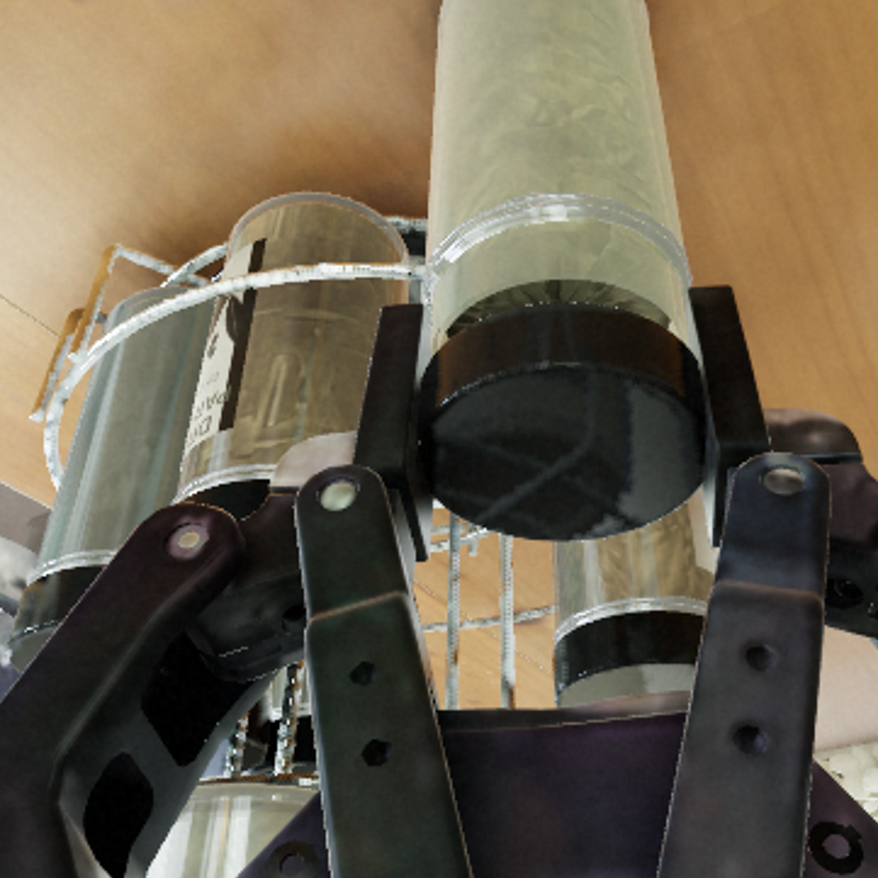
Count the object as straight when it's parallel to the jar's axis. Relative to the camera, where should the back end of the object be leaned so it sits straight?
Away from the camera

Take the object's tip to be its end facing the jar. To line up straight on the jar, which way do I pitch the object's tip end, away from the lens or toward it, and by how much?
Toward the lens, 4°

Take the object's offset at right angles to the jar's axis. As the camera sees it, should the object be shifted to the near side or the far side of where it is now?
the near side

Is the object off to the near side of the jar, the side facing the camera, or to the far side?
far

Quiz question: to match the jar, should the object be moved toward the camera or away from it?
Toward it
